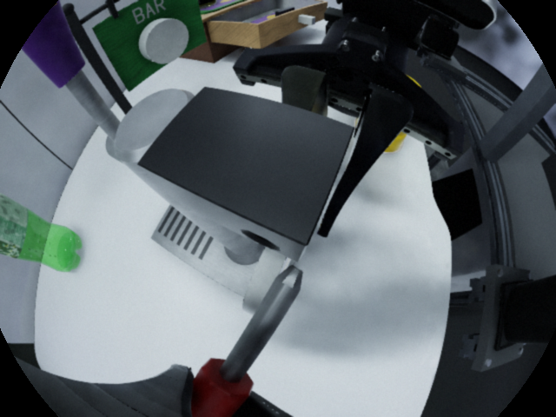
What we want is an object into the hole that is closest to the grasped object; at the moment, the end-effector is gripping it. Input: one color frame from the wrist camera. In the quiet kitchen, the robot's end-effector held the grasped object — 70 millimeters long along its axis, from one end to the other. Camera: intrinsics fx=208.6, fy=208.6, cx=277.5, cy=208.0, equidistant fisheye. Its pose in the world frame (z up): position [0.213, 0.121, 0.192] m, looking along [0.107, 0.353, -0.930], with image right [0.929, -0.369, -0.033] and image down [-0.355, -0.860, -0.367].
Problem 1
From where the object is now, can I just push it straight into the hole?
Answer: Not yet. Swing the object's back end 3 degrees right and 12 degrees toward the camera, pivoting on its leading end. Move the object 10 mm left and 4 mm toward the camera. Then slide it straight in.

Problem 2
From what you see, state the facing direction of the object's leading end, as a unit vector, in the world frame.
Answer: [0.77, 0.61, 0.20]

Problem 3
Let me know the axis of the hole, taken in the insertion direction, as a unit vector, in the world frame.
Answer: [0.74, 0.68, 0.00]
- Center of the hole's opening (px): (261, 239)
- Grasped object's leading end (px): (297, 267)
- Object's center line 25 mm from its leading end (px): (245, 352)
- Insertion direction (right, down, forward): [0.44, -0.84, 0.32]
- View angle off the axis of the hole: 81 degrees
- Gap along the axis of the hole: 2 mm
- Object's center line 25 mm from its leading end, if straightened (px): (247, 364)
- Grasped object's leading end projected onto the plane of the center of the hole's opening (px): (300, 260)
